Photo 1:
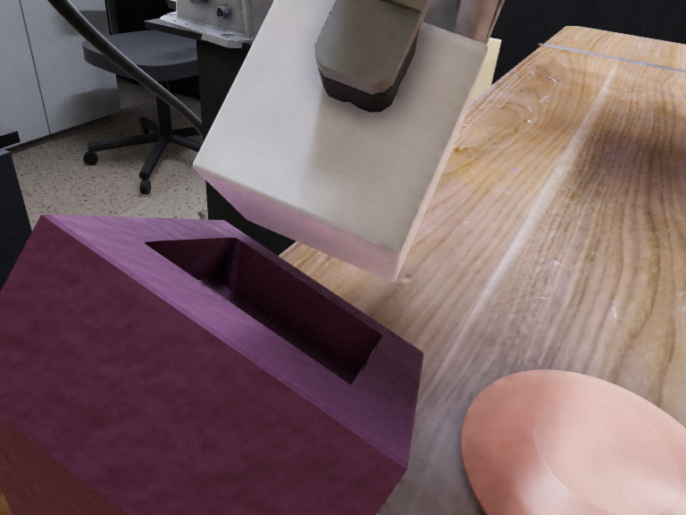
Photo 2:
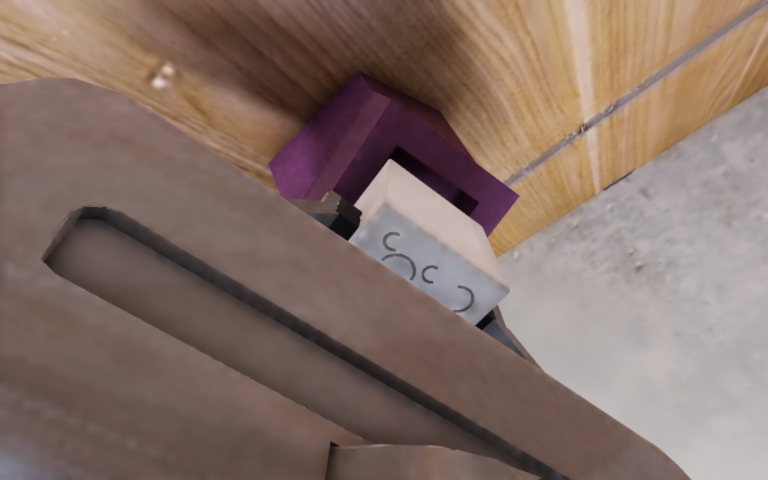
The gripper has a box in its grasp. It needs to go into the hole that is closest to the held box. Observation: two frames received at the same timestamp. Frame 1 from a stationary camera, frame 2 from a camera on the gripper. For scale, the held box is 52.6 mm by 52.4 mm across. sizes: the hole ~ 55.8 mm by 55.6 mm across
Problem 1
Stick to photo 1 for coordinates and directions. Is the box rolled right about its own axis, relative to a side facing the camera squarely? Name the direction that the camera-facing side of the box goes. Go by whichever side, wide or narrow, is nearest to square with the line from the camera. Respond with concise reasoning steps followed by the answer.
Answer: Across its leading end, its midline runs from (222, 197) to (396, 271)
Square to the camera, that would run from (218, 192) to (394, 273)
So it's rolled about 12° left
Answer: No

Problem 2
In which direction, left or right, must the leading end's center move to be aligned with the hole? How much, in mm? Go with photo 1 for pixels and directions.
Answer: Right, 3.0 mm

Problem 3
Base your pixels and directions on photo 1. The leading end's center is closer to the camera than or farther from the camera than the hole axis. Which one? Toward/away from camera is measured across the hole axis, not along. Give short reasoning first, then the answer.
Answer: Photo 1: leading end at (307, 233), hole at (282, 296)
Photo 2: leading end at (401, 236), hole at (407, 221)
Let g be the gap along the axis, d the offset away from photo 1's camera, and s the offset to the right in photo 1
s ≈ -3.0 mm
In photo 1 it looks 17.9 mm out along the axis: 0.97 g + 0.26 d = 17.9
In photo 2 it looks 3.5 mm out along the axis: 0.49 g - 0.76 d - 0.42 s = 3.5
Solving: g = 16.4 mm, d = 7.6 mm
Answer: Farther

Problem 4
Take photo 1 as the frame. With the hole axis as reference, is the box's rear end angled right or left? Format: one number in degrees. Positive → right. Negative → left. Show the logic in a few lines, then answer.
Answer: Leading end at (307, 233)
30 mm back along its center line: (351, 136)
If it were straight, that would be at (366, 137)
The difference has a component of 13.3 px left
At about 3.7 px/mm, that's 13.3 / 3.7 = 3.6 mm
Its rear end leans asin(3.6 / 30) = 7° that way, so its leading end points right
Answer: -7

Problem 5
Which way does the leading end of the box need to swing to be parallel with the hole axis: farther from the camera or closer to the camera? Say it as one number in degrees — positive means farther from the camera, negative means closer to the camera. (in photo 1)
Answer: 16

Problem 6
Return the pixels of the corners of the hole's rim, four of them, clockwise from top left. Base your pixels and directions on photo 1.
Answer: (141, 241), (235, 237), (382, 335), (354, 387)

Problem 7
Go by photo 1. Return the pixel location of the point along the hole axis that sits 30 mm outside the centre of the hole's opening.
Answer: (342, 198)

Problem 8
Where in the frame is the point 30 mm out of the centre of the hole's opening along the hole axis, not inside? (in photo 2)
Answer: (428, 248)

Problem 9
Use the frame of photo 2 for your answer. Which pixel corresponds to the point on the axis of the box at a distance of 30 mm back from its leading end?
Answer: (401, 268)

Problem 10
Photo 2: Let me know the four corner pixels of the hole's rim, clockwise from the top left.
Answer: (396, 144), (479, 202), (416, 286), (330, 242)

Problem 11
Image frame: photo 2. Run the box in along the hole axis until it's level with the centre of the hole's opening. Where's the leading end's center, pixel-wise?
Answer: (391, 222)

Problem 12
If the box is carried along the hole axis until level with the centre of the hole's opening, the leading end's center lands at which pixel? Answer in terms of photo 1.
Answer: (276, 284)

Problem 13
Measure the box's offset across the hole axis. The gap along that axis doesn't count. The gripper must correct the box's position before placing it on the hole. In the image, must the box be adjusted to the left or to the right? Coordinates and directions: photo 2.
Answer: To the right
